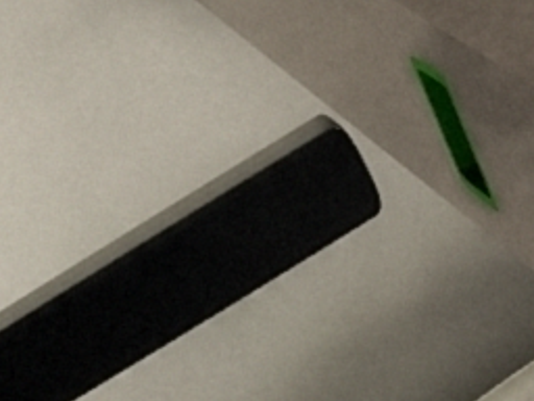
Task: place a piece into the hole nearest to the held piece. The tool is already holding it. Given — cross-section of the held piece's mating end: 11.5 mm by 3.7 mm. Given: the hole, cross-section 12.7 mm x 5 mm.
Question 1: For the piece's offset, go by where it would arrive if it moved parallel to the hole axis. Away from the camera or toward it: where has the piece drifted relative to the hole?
Away from it
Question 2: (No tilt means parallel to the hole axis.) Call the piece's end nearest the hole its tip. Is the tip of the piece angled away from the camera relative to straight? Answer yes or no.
no
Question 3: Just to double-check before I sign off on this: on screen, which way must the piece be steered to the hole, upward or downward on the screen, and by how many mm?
Downward, 2.3 mm
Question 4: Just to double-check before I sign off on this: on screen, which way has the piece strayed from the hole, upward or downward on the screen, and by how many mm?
Upward, 2.3 mm
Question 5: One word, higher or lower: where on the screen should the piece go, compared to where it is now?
lower
